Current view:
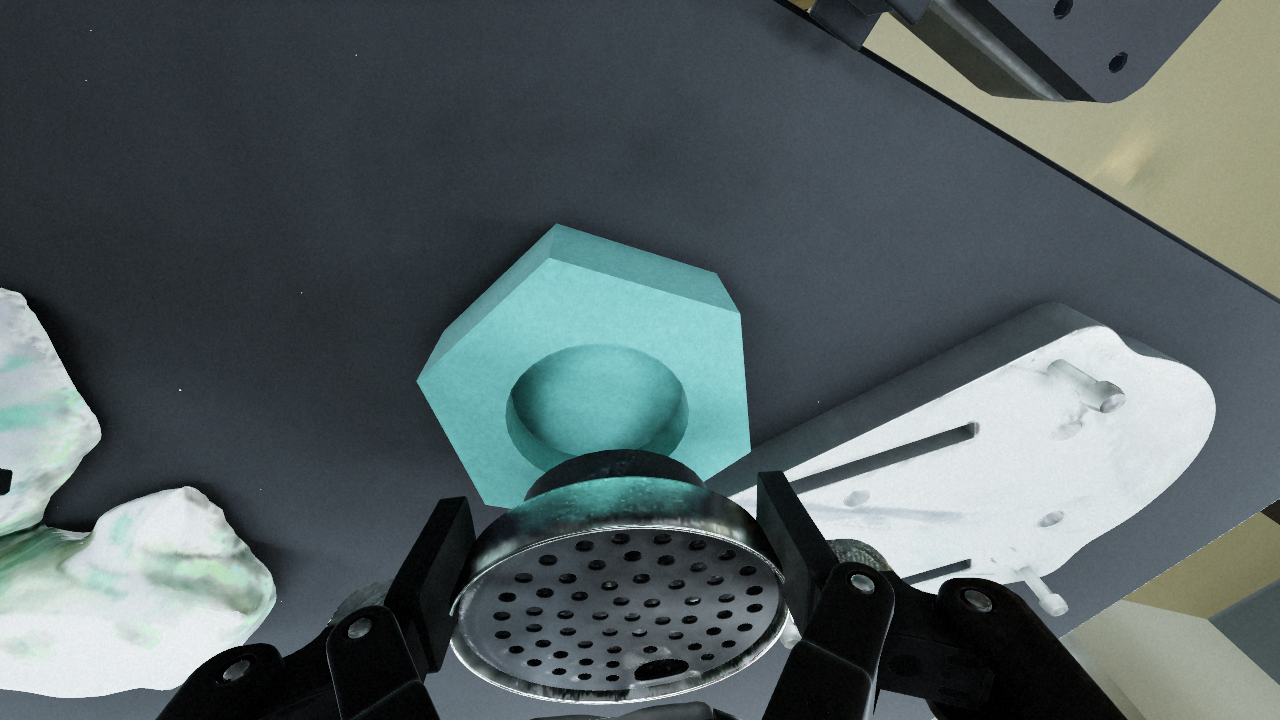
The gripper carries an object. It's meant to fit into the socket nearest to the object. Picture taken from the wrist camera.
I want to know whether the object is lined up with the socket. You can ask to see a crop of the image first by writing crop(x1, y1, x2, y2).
crop(380, 250, 850, 720)
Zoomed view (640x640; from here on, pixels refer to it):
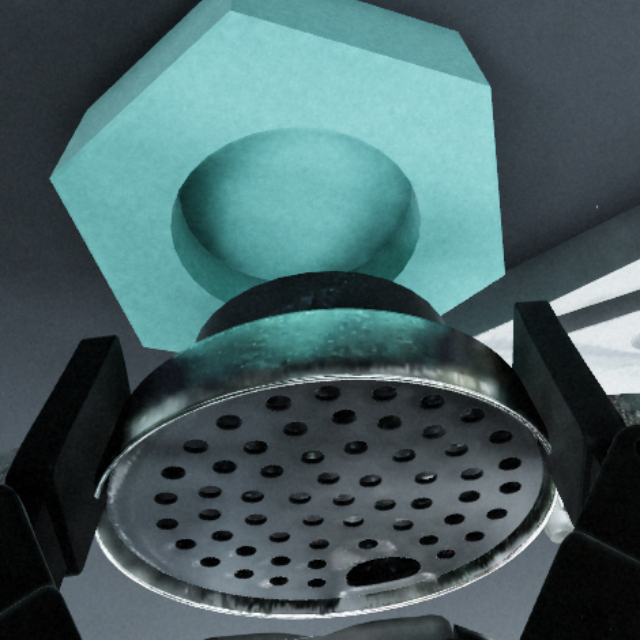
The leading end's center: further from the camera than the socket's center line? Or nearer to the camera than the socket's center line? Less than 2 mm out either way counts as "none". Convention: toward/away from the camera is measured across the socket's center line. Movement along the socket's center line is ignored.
further
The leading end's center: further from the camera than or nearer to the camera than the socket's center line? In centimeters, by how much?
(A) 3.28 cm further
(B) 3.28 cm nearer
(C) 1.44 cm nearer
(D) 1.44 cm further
D
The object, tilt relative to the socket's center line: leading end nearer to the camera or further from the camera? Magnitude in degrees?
nearer, 1°
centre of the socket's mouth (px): (298, 232)
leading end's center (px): (323, 362)
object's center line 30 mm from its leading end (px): (330, 485)
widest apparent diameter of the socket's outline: 250 px
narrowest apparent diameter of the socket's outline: 190 px
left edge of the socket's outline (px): (171, 238)
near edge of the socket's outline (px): (292, 125)
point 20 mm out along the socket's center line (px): (299, 285)
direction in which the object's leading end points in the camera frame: [-0.09, -0.56, 0.83]
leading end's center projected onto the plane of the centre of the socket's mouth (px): (317, 270)
